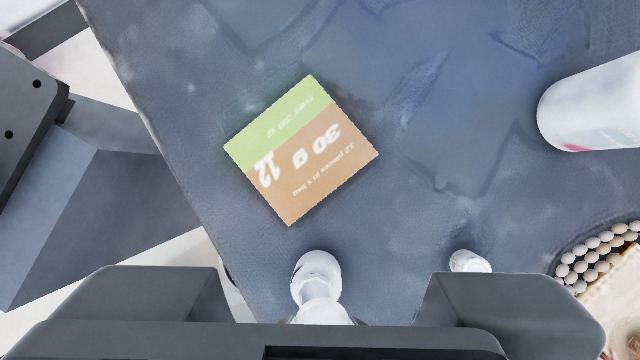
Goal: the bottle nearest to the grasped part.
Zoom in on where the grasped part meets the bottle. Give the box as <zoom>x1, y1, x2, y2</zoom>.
<zoom>260, 230, 390, 360</zoom>
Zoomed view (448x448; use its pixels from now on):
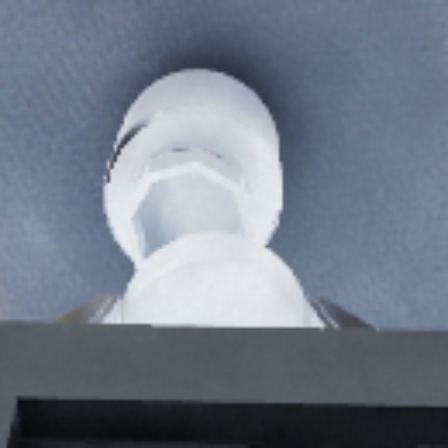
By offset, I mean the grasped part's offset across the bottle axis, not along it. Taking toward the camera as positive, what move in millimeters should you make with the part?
3.7 mm
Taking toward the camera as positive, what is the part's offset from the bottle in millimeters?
-3.7 mm
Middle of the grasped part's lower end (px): (214, 324)
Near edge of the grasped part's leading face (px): (220, 228)
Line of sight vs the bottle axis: 22 degrees
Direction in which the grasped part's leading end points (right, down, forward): [0.02, 0.01, 1.00]
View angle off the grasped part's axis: 24 degrees
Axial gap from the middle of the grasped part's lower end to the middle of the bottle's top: 24.4 mm
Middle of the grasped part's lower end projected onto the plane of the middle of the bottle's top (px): (216, 251)
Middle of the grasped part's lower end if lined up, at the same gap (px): (181, 296)
